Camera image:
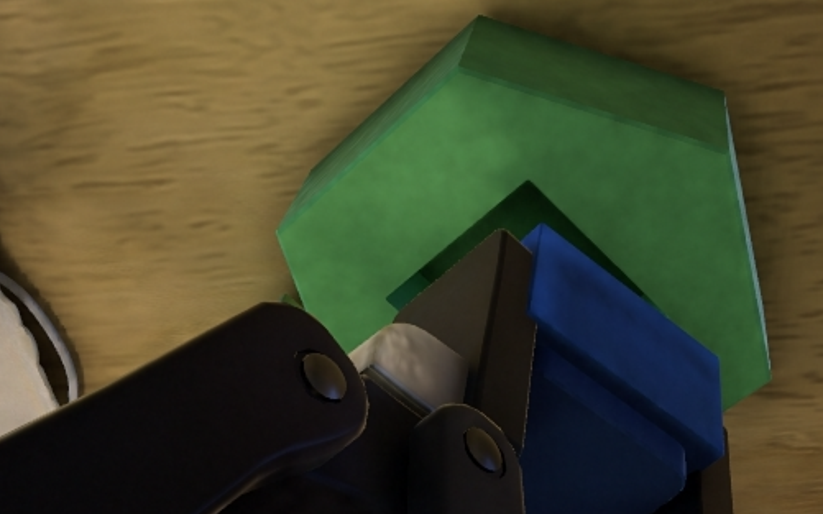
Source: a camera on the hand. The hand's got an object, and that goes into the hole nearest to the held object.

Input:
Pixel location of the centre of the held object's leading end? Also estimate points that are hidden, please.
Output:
(554, 358)
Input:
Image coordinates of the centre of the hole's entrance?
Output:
(526, 308)
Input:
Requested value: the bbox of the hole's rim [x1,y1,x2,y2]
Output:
[384, 178, 670, 424]
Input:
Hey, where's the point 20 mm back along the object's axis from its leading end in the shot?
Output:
(544, 460)
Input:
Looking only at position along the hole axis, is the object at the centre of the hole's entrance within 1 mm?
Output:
No
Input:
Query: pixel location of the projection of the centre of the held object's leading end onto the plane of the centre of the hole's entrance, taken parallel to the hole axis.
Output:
(569, 254)
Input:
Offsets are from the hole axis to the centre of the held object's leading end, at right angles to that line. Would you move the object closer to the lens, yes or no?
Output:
No
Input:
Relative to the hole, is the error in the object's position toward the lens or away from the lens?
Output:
Toward the lens
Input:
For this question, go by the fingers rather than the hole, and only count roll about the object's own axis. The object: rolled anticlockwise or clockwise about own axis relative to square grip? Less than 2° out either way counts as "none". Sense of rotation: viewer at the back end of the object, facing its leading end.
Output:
Anticlockwise
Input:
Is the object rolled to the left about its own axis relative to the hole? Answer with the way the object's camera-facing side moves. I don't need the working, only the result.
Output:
Yes
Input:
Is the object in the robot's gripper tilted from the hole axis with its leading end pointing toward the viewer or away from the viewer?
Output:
Toward
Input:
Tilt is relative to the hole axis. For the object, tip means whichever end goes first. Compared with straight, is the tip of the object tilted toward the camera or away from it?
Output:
The tip is tilted 5° toward the camera.
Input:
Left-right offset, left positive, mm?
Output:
-5 mm
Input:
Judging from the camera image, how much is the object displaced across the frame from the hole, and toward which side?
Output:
5 mm toward the right
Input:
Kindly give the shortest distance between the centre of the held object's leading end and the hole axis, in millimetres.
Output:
13 mm
